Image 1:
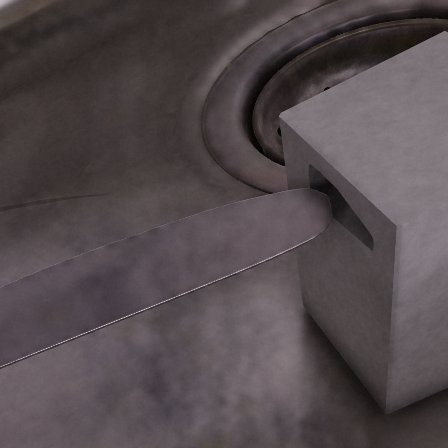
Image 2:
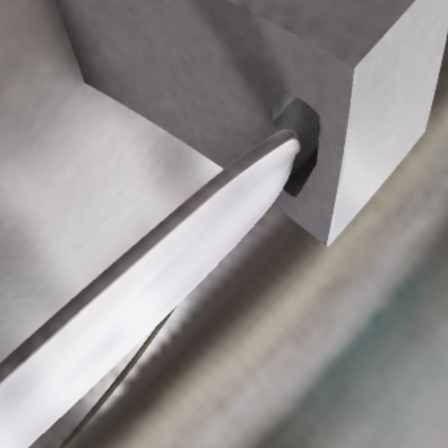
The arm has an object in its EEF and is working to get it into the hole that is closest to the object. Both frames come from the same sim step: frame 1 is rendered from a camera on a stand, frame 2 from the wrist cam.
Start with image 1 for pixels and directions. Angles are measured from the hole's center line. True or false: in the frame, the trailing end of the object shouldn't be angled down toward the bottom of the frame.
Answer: False
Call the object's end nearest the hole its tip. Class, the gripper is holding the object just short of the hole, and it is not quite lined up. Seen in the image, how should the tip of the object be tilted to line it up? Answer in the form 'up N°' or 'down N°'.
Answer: up 4.4°
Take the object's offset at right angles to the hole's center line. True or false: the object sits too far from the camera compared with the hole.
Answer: True
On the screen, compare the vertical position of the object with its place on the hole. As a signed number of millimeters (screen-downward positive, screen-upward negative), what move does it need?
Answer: +1.7 mm
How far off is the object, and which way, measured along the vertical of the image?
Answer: 1.7 mm toward the top
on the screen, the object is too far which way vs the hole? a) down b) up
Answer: b
